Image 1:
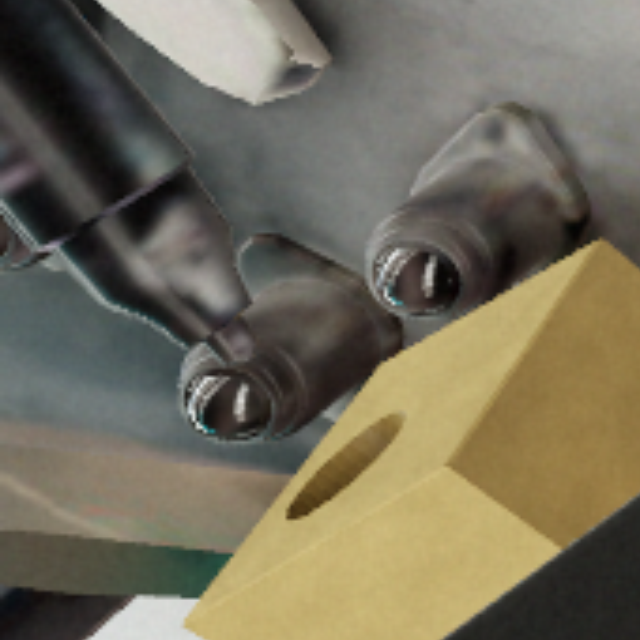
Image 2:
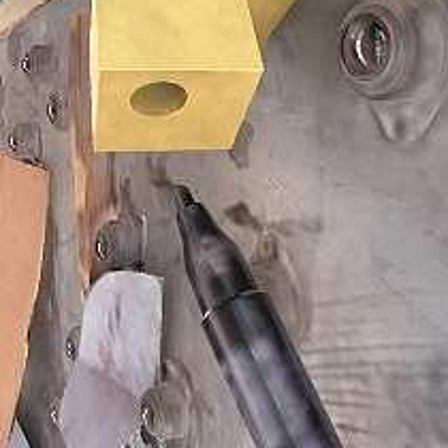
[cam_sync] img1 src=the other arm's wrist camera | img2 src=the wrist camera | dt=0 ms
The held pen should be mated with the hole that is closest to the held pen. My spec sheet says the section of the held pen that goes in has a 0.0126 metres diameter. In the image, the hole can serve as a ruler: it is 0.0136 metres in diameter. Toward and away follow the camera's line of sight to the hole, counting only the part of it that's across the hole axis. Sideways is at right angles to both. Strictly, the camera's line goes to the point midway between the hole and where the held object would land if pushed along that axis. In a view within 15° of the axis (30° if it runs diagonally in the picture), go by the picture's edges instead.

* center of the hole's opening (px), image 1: (348, 463)
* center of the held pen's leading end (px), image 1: (247, 360)
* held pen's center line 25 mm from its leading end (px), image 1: (141, 231)
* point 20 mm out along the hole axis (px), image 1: (243, 390)
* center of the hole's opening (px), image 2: (158, 99)
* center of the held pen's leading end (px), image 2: (178, 186)
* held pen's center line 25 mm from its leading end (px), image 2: (224, 285)
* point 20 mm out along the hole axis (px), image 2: (167, 172)
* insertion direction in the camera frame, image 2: [-0.13, -0.89, 0.43]
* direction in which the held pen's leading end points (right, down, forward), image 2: [-0.39, -0.82, 0.42]
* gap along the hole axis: 22.9 mm
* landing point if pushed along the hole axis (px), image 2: (167, 102)
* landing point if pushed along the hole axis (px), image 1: (366, 444)
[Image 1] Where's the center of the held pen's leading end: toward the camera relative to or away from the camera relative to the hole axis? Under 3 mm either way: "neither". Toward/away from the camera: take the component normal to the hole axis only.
neither
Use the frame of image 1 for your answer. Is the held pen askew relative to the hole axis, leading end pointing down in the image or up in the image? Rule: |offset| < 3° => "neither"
down
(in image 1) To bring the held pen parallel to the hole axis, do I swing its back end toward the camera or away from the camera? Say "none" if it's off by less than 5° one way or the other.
toward
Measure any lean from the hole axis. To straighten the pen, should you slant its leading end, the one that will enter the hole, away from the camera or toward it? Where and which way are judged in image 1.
away
